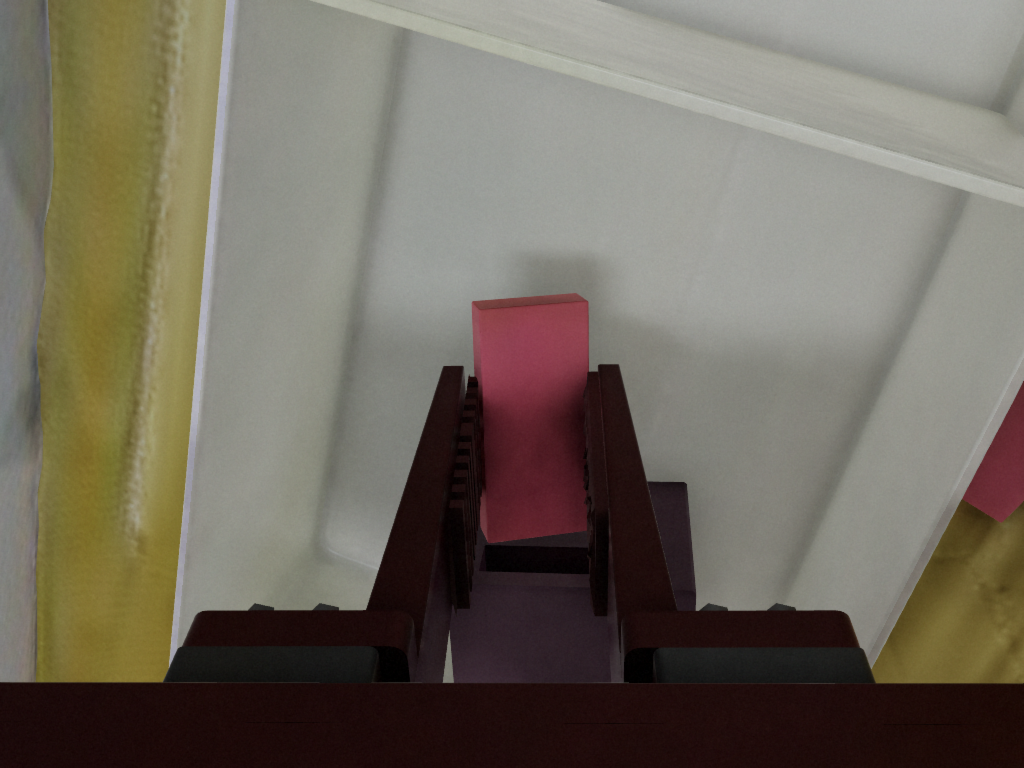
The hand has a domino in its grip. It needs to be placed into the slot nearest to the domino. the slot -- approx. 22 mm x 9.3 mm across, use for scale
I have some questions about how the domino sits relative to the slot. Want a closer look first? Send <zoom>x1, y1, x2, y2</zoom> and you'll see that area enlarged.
<zoom>230, 200, 690, 660</zoom>
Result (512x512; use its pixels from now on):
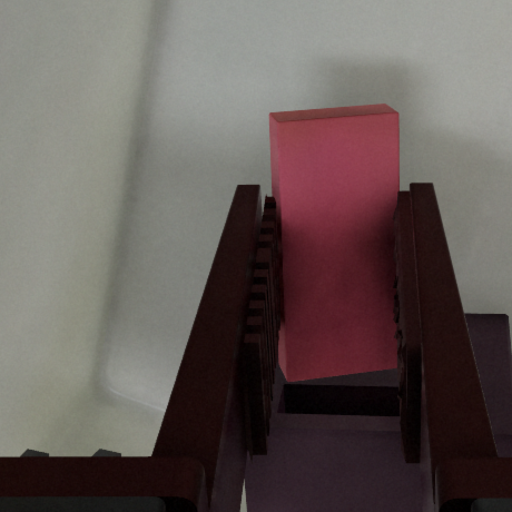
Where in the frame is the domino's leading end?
(339, 366)
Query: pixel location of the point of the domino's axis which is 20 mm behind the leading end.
(336, 258)
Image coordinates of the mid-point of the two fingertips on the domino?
(336, 242)
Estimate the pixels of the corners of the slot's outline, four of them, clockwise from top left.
(283, 383), (403, 387), (400, 416), (276, 413)
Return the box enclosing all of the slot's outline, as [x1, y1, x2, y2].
[276, 383, 403, 416]
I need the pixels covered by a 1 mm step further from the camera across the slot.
3.2
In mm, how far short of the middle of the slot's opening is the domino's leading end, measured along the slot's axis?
8.9 mm
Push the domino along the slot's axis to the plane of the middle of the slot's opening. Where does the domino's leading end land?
(341, 409)
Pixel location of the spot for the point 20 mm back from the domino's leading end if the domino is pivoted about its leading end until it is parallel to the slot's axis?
(335, 264)
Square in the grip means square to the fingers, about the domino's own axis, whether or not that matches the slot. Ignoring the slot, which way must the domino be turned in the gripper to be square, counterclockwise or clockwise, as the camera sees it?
It must be turned clockwise in the gripper.
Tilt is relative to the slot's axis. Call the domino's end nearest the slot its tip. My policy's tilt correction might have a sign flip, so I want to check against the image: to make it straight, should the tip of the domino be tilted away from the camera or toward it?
The tip should be tilted away from the camera.
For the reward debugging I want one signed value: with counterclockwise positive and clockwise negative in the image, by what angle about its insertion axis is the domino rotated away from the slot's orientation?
20°
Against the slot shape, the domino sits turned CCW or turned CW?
CCW
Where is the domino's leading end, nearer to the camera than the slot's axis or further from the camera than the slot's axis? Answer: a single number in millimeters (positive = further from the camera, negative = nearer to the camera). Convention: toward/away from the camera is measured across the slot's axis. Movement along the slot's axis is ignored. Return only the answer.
-3.0
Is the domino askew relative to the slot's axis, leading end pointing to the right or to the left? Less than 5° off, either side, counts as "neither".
neither
